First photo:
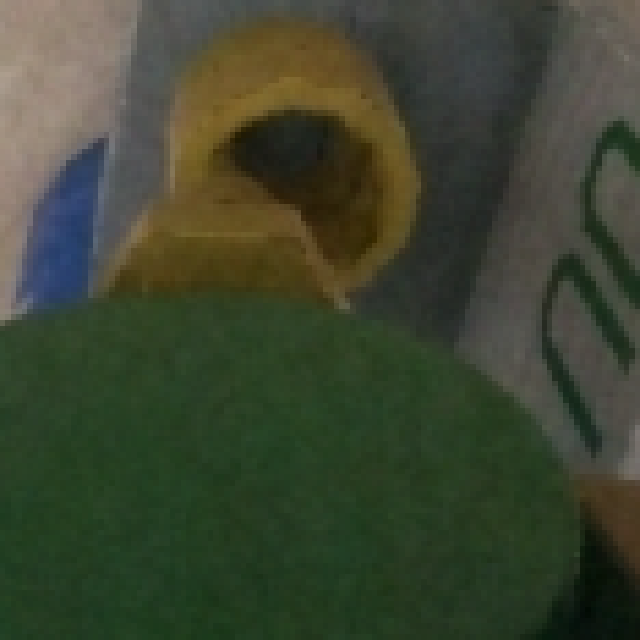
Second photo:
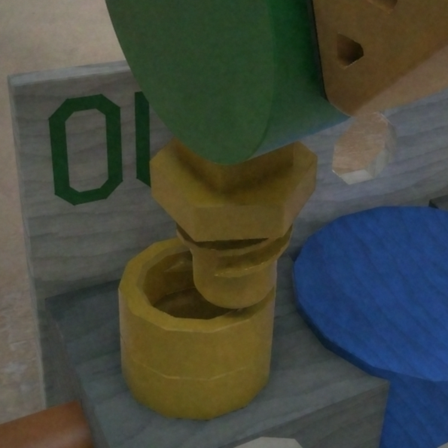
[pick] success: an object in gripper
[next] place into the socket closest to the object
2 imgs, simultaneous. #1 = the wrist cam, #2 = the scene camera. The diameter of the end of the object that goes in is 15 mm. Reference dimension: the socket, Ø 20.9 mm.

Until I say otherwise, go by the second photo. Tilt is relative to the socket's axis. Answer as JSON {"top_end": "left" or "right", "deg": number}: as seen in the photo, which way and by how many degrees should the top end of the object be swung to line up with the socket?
{"top_end": "right", "deg": 2}
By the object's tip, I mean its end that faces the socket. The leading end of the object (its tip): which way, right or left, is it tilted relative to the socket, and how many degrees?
Right, 2°
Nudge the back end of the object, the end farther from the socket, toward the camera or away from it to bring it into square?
Away from it
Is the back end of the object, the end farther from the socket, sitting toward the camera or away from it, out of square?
Toward the camera
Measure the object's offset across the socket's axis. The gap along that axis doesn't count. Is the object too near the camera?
Yes
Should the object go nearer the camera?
No
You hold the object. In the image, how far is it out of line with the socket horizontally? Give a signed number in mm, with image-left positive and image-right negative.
-6.5 mm
